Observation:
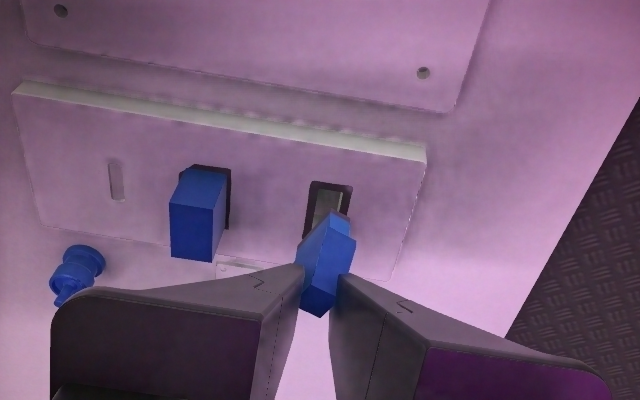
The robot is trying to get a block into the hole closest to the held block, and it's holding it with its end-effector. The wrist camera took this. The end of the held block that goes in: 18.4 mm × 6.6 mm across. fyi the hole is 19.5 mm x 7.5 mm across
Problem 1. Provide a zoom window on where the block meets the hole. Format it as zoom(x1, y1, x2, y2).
zoom(230, 150, 410, 330)
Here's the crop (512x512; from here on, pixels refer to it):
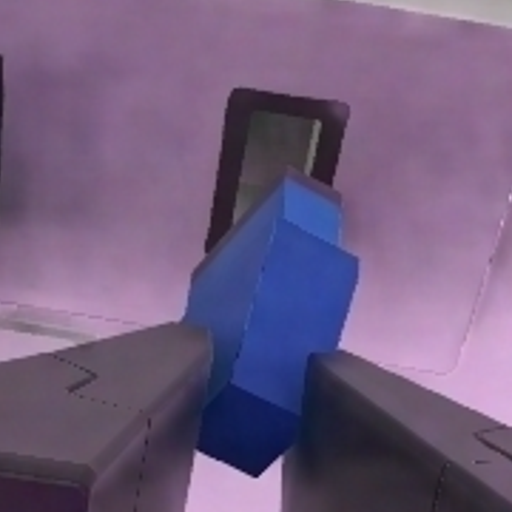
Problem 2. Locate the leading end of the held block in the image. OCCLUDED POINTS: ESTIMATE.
[265, 234]
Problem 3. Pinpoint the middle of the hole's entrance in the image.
[273, 185]
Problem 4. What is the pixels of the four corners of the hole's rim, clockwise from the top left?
[251, 108], [323, 120], [294, 256], [227, 245]
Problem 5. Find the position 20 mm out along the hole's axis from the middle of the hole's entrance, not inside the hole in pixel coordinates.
[257, 318]
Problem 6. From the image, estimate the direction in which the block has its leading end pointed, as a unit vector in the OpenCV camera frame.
[0.08, -0.64, 0.77]
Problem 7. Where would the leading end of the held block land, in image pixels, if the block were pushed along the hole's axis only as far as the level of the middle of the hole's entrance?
[272, 172]
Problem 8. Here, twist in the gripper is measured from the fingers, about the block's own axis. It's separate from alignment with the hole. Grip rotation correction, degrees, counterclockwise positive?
+23°
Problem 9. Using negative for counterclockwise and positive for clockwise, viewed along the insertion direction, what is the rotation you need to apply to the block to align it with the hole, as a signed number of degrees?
-24°
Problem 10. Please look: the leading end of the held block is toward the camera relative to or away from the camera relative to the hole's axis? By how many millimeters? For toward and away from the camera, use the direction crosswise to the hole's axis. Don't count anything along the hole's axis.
toward, 1.8 mm
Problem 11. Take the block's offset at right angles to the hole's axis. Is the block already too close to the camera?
Yes
